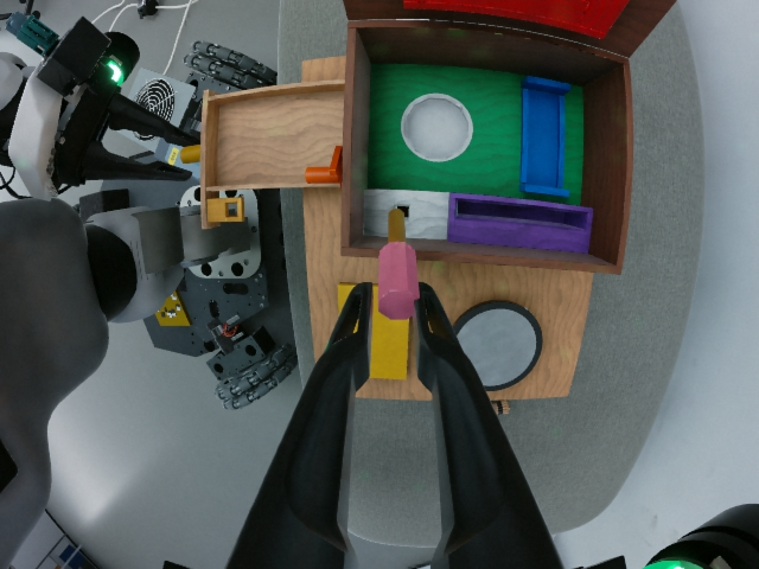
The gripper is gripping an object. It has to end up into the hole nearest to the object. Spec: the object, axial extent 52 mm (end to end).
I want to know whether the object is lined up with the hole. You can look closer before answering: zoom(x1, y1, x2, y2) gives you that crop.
zoom(320, 160, 440, 280)
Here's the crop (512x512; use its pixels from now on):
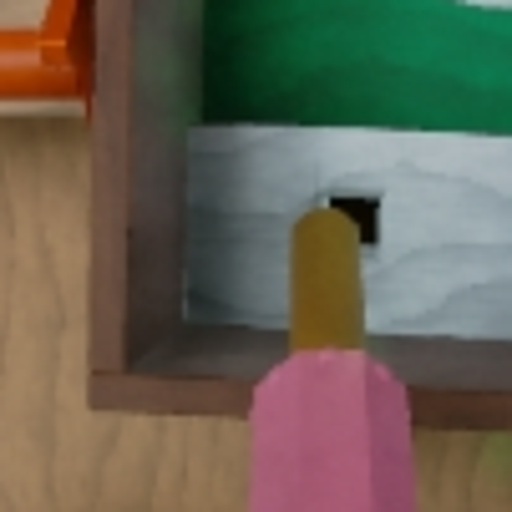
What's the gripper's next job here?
Tilt the object's tail end 4° left and 25° up in the image, pivoting on its leading end. Shift the object 3.1 mm down in the image. Then guide it straight in.
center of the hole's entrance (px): (349, 226)
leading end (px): (324, 222)
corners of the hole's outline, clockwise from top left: (316, 191), (385, 194), (382, 262), (314, 259)
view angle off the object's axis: 28°
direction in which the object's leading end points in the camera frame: [0.03, -0.65, 0.76]
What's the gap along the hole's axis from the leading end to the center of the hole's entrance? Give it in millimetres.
Unclear from nearly end-on: roughly 35 to 54 mm. A side view would help.
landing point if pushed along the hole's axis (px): (346, 201)
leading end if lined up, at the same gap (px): (329, 256)
